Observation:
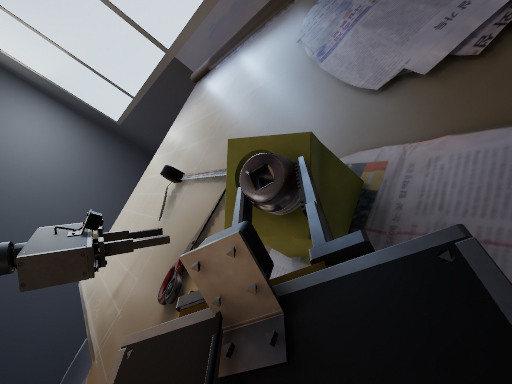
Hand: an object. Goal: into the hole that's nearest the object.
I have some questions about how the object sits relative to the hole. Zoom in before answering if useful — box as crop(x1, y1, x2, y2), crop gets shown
crop(200, 120, 370, 290)
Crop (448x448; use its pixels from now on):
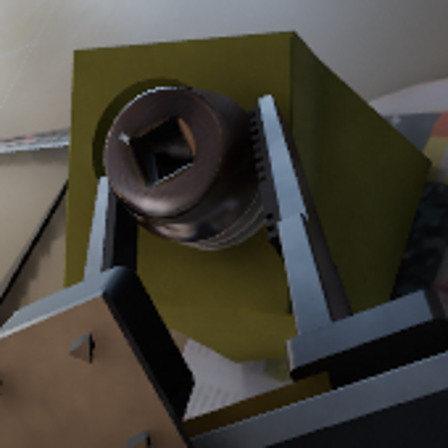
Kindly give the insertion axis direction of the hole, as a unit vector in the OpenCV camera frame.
[0.41, 0.08, 0.91]
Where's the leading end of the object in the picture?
(213, 178)
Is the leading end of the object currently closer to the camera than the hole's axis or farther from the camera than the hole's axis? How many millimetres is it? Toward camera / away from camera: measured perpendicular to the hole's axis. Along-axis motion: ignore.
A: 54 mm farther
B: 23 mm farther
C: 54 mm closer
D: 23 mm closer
D
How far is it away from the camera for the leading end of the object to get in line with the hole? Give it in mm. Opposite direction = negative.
23
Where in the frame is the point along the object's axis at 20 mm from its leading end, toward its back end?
(188, 165)
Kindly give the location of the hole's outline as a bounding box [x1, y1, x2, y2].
[91, 78, 223, 220]
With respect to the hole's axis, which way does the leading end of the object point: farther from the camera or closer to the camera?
closer
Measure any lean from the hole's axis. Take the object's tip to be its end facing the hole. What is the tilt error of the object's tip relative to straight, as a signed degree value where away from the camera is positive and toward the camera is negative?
-3°
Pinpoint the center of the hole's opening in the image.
(155, 148)
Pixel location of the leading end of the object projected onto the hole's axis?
(151, 147)
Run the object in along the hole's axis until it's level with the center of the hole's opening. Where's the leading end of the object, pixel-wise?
(216, 179)
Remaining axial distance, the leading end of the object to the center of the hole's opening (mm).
3 mm
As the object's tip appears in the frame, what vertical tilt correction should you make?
Tip tilted up
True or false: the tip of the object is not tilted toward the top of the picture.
True
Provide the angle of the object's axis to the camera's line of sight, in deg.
23
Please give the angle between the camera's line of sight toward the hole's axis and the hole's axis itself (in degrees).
25
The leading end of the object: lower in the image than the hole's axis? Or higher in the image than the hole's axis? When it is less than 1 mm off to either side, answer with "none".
lower
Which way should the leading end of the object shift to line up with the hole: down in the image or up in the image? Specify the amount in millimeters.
3 mm up
